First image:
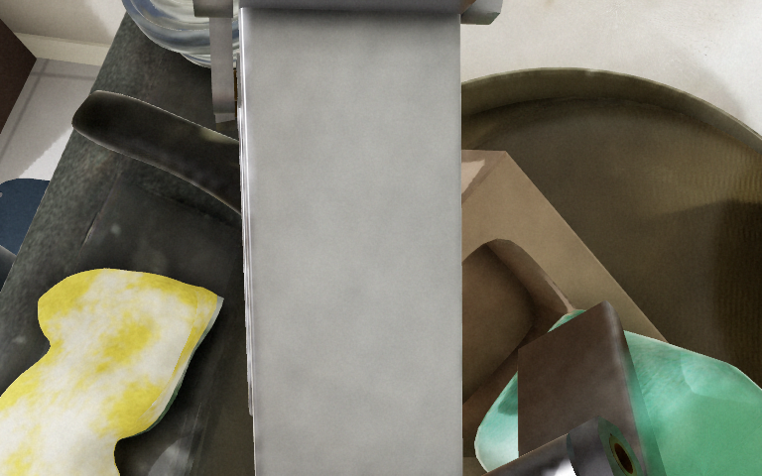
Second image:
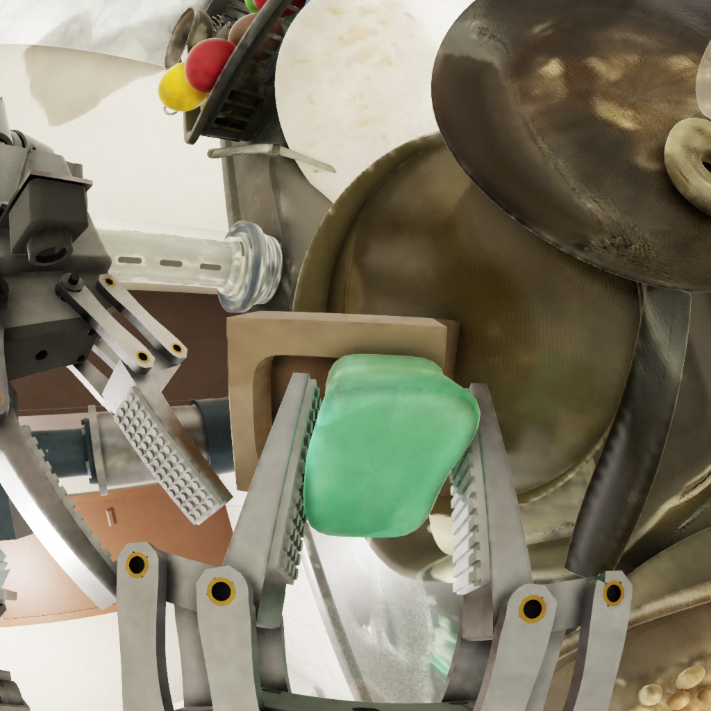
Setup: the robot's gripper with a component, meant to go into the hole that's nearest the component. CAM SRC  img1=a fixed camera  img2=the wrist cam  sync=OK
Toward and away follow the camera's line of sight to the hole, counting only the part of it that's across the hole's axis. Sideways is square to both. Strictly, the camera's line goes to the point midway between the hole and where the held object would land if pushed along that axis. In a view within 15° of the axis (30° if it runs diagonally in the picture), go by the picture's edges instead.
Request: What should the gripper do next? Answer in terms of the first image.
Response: Tilt the component's back end 5.3° toward the bottom of the picture, pivoting on its leading end. Move the component 3 mm toward the top of the picture and 27 mm to the near side. Then push it straight in.
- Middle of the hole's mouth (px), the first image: [486, 352]
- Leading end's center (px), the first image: [569, 417]
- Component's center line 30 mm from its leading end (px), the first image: [662, 459]
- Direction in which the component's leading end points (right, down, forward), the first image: [-0.40, -0.06, 0.92]
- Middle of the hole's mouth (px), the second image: [306, 420]
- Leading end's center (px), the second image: [383, 422]
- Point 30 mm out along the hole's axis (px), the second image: [286, 457]
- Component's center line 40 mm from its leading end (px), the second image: [384, 468]
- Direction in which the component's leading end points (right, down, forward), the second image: [0.07, -0.09, 0.99]
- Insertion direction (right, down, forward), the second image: [0.07, -0.18, 0.98]
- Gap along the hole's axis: 4 mm
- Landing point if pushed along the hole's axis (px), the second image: [383, 418]
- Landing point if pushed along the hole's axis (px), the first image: [560, 411]
